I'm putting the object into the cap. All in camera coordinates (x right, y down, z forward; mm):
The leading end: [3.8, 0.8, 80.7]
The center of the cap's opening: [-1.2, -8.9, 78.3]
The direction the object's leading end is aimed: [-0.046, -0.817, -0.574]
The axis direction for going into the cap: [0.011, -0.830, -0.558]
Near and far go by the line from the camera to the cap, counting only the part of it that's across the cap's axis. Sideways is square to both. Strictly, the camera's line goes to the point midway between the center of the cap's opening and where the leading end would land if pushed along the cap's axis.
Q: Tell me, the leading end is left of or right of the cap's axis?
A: Right
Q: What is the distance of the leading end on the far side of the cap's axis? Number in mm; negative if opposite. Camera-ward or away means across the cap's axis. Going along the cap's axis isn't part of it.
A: -3.3
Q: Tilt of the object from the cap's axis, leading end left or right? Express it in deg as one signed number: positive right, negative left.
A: -3.3
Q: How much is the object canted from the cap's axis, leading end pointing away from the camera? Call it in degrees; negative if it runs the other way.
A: -1.2
